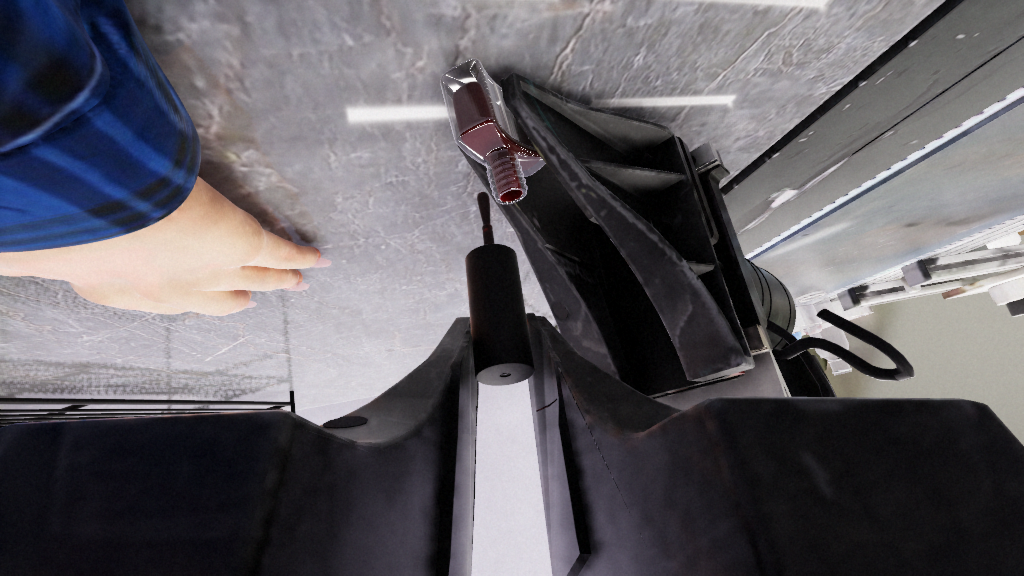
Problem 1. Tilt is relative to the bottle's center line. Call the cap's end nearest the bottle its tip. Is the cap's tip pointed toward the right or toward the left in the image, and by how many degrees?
Toward the right, 4°

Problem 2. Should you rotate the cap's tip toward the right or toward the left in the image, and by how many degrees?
Toward the left, 4°

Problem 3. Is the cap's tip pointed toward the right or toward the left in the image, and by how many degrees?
Toward the right, 4°

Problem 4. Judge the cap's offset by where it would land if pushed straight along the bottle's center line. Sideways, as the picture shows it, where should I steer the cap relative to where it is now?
Further right

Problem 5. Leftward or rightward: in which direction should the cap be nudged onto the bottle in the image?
Rightward

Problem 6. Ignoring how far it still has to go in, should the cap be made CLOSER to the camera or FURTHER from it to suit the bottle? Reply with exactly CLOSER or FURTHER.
FURTHER

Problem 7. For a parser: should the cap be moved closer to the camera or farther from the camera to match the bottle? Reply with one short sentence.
It should be moved farther from the camera.

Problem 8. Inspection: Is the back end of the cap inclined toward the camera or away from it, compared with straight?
The back end is inclined 14° toward the camera.
